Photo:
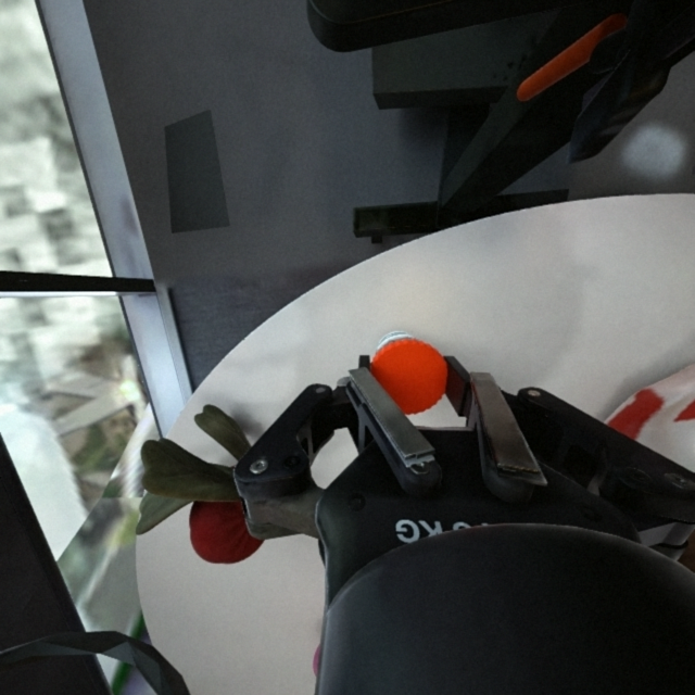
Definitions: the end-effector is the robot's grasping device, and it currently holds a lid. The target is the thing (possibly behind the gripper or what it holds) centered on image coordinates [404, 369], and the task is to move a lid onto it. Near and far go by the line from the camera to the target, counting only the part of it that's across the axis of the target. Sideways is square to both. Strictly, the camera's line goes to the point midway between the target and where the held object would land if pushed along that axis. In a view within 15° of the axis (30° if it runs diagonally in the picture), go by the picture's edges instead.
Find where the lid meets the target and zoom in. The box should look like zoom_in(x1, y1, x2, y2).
zoom_in(350, 300, 490, 440)
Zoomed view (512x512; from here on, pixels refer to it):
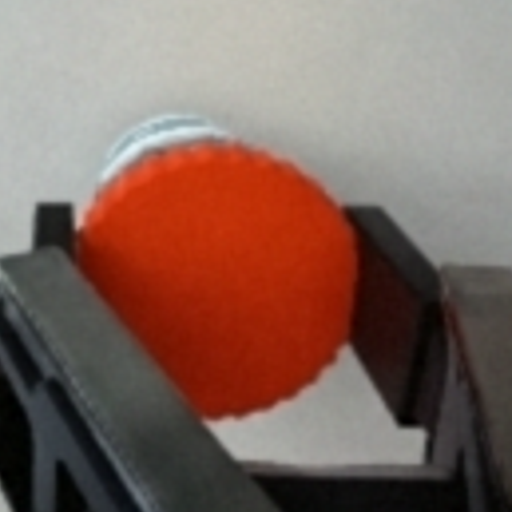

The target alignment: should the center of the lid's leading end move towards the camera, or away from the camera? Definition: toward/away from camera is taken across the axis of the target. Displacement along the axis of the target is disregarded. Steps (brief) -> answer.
Leading end at (206, 277), target at (199, 255)
Gap along the axis ≈ 6.7 mm
Pushed straight on, it lands at (202, 266)
Its miss has a component of 10.7 px away from the camera
Scale that way ≈ 5.07 px/mm
Offset = 10.7 / 5.07 = 2.1 mm
So: Towards

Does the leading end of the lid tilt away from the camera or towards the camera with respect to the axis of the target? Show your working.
If it were straight, the lid would be seen about 20° from end-on
It's seen about 26° from end-on
Its back end leans 26 - 20 = 6° away from the camera, so its leading end points towards the camera
So: Towards

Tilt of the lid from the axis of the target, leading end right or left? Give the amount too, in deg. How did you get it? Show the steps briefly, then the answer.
Leading end at (206, 277)
10 mm back along its center line: (216, 301)
If it were straight, that would be at (213, 296)
The difference has a component of 1.7 px right
At about 5.93 px/mm, that's 1.7 / 5.93 = 0.3 mm
Its back end leans asin(0.3 / 10) = 2° that way, so its leading end points left
So: Left, 2°
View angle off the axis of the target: 19°
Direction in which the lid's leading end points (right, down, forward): [0.05, -0.31, 0.95]
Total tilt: 6°
